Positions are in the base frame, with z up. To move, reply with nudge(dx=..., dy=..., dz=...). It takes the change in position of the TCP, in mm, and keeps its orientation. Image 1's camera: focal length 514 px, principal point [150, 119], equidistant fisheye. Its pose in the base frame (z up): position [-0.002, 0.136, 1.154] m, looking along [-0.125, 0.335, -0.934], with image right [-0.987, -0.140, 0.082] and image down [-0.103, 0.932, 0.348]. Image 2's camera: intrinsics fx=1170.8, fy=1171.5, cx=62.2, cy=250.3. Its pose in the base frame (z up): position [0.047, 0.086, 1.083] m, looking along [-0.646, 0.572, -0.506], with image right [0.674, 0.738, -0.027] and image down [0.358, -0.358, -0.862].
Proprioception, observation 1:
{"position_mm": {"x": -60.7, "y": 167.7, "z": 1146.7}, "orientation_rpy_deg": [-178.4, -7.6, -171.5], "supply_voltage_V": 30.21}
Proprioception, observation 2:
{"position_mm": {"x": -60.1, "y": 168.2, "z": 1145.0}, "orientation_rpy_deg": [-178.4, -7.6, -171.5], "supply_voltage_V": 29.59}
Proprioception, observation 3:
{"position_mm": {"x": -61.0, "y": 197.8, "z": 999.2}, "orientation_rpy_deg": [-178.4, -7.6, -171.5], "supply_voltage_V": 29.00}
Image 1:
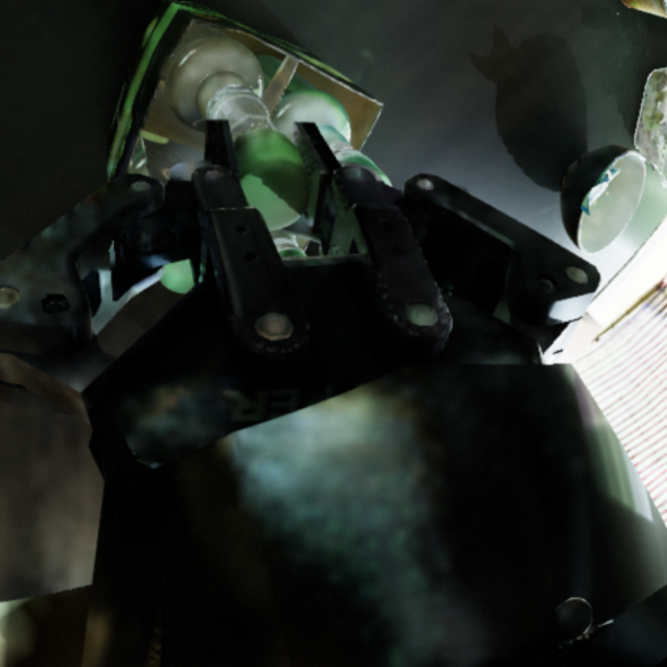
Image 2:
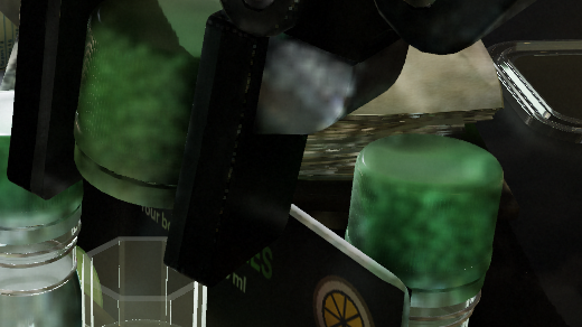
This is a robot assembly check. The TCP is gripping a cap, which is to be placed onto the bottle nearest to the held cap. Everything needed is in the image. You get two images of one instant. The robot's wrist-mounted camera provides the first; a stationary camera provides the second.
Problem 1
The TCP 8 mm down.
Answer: nudge(dx=0.0, dy=0.0, dz=-8.0)

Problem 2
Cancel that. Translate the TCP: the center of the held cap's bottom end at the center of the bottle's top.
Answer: nudge(dx=-1.7, dy=-0.9, dz=-18.1)

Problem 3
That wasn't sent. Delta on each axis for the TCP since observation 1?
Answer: {"x": -0.3, "y": 30.1, "z": -147.5}
